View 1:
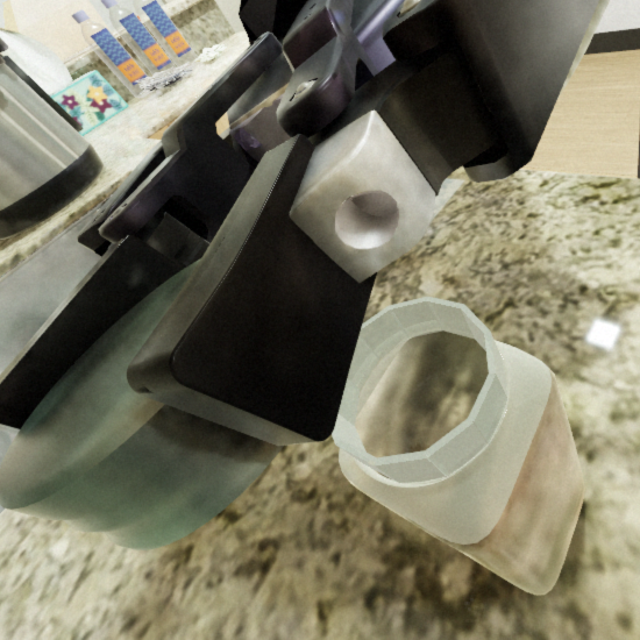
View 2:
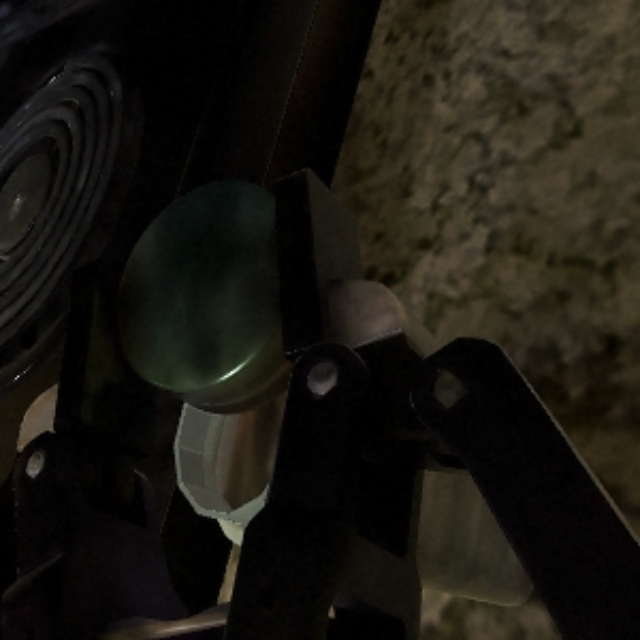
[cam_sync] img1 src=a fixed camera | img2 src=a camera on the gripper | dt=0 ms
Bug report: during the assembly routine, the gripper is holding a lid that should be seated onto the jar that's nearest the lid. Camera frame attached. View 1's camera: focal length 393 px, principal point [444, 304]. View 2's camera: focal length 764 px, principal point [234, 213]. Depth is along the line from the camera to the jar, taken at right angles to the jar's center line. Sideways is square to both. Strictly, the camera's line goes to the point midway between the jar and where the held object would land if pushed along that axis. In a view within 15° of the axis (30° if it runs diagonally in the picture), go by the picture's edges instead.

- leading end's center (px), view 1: [227, 399]
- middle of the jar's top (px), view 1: [404, 369]
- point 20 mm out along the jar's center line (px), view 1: [359, 313]
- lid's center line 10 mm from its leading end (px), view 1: [175, 366]
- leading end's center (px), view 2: [241, 307]
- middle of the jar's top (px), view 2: [231, 429]
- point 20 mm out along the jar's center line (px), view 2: [166, 405]
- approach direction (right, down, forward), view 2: [0.69, 0.42, 0.59]
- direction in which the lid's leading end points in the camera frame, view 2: [0.54, 0.43, 0.72]
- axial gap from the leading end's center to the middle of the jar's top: 19 mm
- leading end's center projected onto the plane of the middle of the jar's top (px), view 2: [299, 336]
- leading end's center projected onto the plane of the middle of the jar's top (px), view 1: [294, 439]

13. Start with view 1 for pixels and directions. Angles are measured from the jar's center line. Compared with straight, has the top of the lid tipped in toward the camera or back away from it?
It has tipped 12 degrees back away from the camera.

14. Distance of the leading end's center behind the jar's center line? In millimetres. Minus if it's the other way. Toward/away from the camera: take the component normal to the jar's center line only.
10

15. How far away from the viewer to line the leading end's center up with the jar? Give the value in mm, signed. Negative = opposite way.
-10
